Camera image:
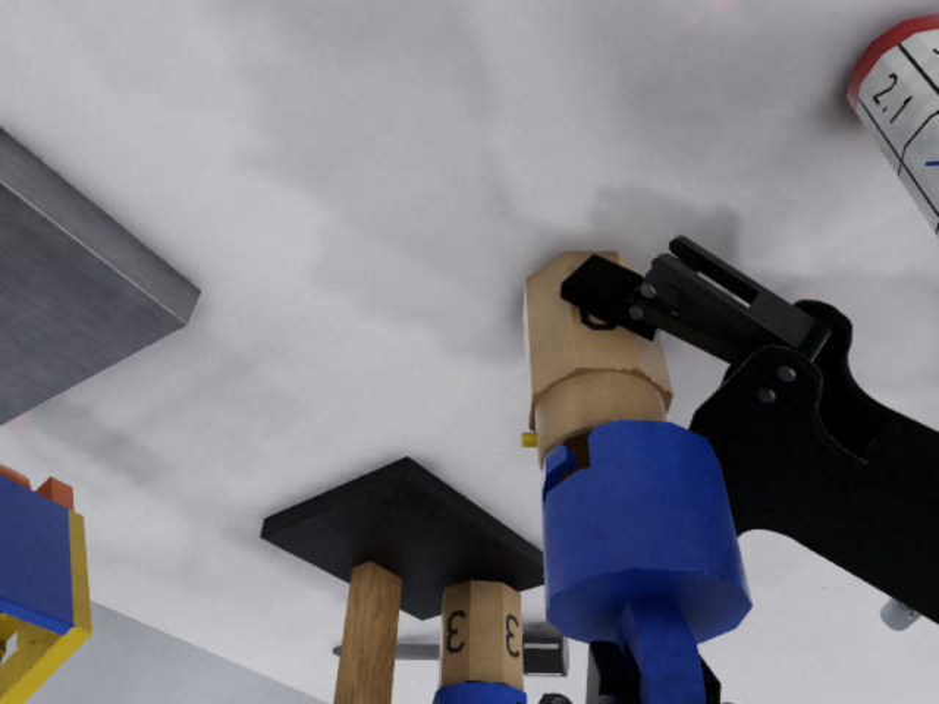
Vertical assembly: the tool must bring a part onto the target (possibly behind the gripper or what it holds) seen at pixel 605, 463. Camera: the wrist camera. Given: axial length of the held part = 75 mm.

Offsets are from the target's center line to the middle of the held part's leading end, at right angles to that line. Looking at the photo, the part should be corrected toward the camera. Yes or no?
No

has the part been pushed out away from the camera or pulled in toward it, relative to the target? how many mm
pulled in toward the camera, 2 mm

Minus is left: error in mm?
6 mm
